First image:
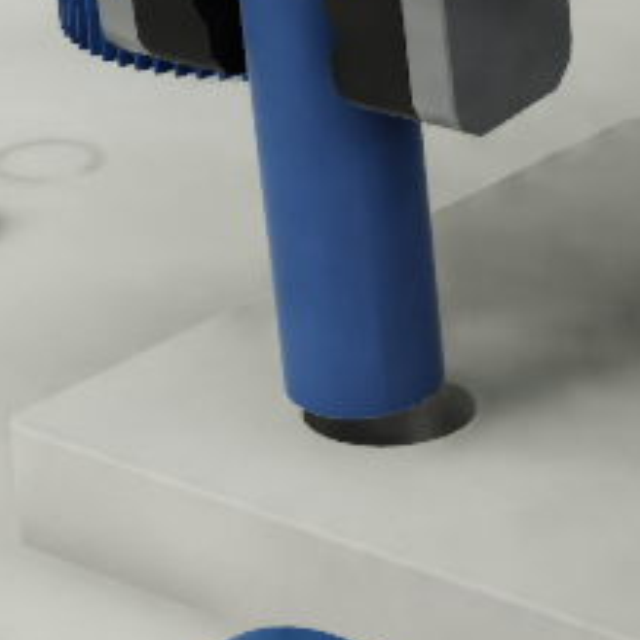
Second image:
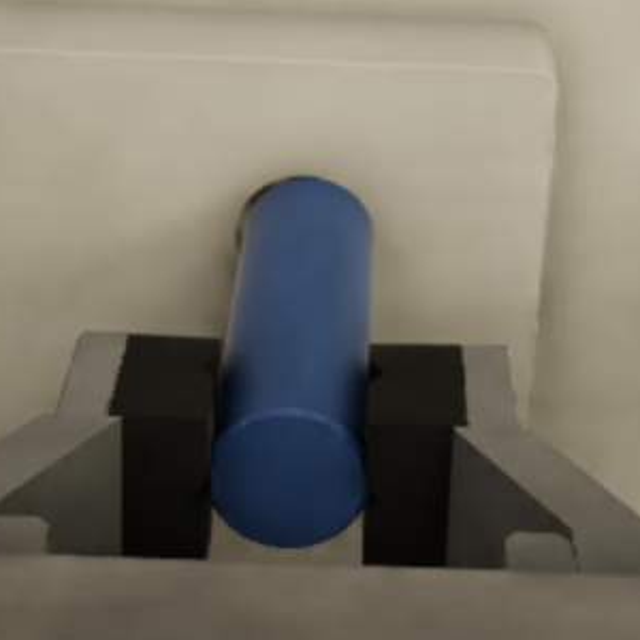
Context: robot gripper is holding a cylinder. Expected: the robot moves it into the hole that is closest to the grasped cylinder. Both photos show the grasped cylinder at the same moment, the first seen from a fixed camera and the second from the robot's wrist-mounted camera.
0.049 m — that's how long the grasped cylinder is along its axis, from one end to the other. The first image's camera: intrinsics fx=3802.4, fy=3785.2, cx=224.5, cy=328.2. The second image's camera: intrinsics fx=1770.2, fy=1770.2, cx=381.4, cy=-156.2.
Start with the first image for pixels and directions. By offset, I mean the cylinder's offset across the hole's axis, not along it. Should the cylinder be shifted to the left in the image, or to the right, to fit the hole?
It should be shifted to the right.

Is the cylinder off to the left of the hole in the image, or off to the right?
It's off to the left.

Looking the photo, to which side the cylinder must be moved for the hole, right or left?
Right

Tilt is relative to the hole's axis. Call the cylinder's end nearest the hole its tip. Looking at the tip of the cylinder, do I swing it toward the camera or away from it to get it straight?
Toward

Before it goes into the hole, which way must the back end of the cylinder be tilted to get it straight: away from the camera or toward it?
The back end must be tilted 4° away from the camera.

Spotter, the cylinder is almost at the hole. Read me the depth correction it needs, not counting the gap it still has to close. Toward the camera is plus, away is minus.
-1.5 mm

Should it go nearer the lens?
No

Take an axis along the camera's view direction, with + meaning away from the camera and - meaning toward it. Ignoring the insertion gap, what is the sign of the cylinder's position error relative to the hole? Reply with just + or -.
-

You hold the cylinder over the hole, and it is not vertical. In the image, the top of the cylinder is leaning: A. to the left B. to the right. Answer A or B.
A

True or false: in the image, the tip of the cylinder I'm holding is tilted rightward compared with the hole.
True

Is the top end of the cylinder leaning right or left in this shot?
Left.
